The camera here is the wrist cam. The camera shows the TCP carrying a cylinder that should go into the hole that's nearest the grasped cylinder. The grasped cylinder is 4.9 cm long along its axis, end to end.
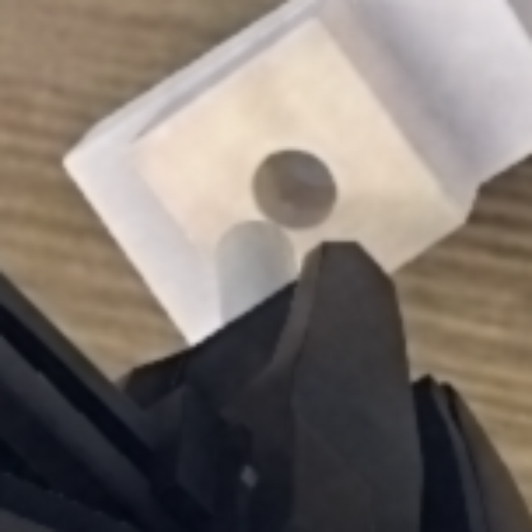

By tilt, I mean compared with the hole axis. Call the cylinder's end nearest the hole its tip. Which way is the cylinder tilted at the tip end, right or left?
Left
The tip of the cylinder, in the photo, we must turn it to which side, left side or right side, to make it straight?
right
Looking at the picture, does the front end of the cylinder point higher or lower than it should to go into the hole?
higher
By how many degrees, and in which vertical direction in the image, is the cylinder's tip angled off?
4.5° up
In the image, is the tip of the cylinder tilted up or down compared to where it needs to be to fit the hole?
up
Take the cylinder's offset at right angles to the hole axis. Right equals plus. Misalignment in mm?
-1 mm
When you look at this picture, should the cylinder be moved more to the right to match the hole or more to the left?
right
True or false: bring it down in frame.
False
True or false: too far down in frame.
True
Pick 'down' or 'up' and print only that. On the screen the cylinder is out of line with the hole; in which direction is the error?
down
